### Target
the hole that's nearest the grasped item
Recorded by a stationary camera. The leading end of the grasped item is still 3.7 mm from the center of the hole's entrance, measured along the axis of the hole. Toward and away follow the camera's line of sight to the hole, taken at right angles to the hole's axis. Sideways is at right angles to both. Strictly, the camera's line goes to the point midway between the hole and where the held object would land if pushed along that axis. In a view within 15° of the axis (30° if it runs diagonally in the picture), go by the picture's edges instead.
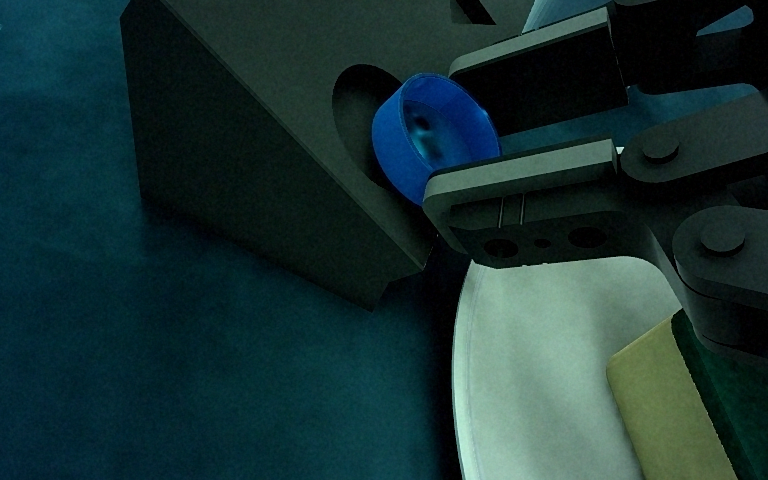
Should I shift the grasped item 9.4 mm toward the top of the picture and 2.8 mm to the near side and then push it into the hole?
No. Tilt the grasped item's rear end 8° toward the bottom of the picture and 4° to the far side, pivoting on its leading end. Then make that move, and slide it straight in.

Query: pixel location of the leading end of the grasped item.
x=424, y=154

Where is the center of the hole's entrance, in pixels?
x=387, y=128

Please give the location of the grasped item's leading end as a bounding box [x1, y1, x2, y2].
[370, 98, 472, 212]

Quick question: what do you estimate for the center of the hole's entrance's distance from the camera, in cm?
13.1 cm

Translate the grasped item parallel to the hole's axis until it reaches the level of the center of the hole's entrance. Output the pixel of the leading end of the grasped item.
x=413, y=160

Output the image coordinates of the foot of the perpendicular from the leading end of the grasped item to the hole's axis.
x=398, y=121
